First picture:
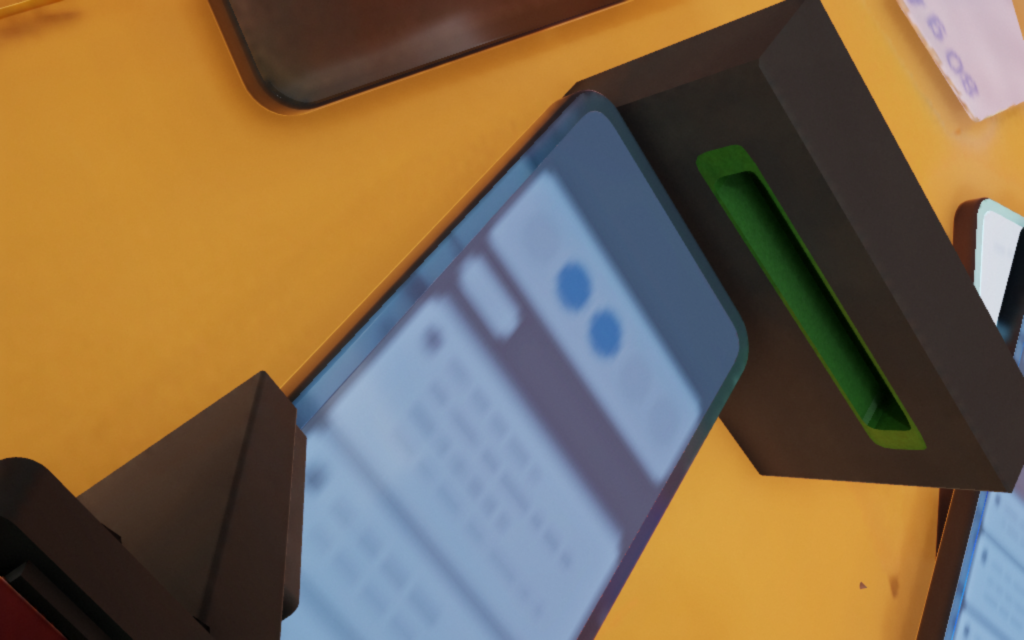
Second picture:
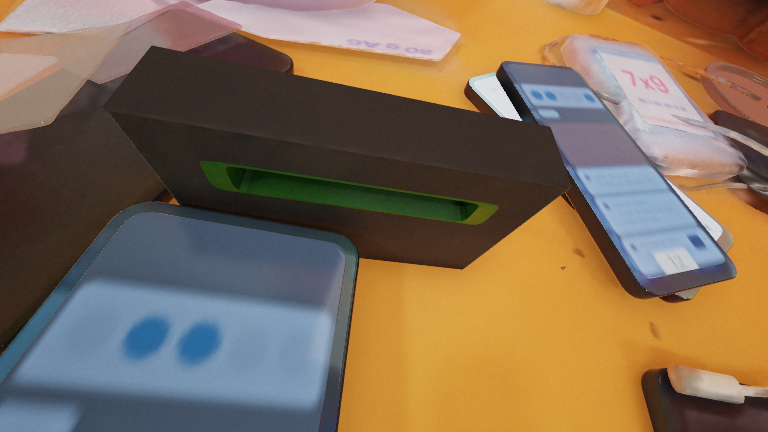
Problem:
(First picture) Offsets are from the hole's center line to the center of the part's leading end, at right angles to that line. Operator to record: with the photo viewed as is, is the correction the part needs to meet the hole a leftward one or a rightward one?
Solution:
Rightward
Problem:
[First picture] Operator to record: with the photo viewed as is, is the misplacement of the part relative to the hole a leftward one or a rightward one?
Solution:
Leftward
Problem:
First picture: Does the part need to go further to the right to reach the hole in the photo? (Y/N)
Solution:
Y
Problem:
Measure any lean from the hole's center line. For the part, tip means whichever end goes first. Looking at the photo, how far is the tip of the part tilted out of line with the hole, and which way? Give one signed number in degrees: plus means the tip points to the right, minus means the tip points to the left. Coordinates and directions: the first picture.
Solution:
-1.9°
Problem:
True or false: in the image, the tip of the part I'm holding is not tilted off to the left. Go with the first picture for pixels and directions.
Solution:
False
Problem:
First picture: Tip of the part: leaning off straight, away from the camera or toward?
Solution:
Away
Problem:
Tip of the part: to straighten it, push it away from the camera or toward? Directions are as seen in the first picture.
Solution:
Toward
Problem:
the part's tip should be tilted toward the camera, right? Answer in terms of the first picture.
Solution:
yes
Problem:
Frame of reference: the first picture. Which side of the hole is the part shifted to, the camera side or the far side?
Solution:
The camera side, 4 mm.
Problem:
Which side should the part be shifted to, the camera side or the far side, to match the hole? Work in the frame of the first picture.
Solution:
The far side, 4 mm.
